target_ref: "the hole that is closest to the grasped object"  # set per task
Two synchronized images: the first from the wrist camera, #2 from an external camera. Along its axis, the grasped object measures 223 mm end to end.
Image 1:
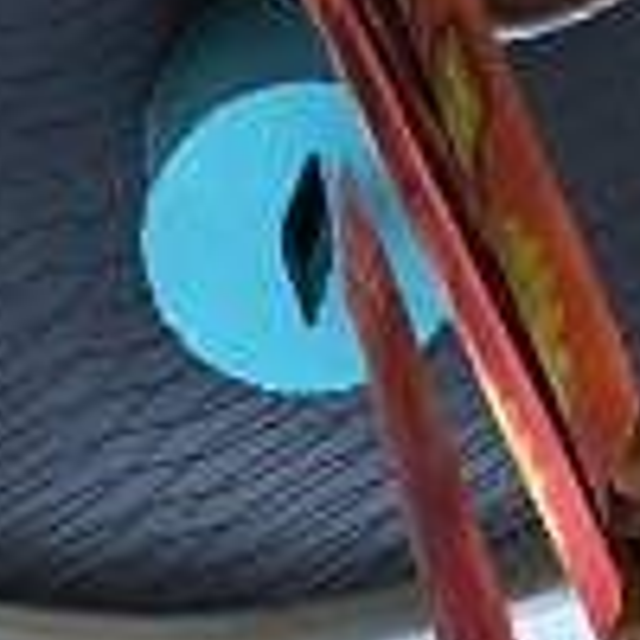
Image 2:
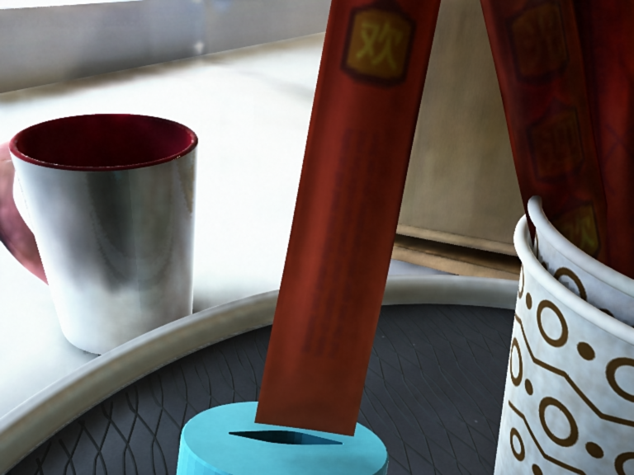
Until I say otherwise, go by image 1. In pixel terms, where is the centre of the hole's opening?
[307, 242]
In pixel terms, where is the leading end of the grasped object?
[341, 228]
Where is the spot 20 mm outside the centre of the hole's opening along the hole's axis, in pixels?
[312, 287]
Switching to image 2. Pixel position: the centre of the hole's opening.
[286, 437]
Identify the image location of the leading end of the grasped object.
[304, 429]
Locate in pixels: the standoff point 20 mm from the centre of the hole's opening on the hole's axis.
[295, 362]
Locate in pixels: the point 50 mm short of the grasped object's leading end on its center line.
[341, 236]
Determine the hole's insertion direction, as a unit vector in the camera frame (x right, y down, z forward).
[-0.13, 0.99, 0.04]
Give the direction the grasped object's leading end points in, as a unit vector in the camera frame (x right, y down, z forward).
[-0.18, 0.98, 0.08]
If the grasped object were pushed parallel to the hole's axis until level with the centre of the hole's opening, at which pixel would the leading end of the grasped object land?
[302, 447]
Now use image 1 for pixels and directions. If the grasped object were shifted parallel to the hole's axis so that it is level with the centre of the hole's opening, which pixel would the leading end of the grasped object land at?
[340, 219]
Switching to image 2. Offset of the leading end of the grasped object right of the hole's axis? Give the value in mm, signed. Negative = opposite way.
+4.4
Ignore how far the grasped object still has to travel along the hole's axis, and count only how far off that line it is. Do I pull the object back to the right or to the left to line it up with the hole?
left
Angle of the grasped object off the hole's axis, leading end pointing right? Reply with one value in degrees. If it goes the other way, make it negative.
-3
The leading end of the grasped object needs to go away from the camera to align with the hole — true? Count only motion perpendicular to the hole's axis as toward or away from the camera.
yes
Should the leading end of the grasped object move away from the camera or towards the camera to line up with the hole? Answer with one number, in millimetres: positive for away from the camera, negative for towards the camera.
+4.9
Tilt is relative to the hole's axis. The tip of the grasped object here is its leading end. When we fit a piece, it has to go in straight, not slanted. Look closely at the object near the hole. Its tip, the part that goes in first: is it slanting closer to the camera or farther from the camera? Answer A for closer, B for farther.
B
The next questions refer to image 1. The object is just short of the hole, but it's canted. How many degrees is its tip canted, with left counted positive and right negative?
+3°
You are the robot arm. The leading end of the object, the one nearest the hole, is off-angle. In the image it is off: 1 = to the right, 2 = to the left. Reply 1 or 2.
2
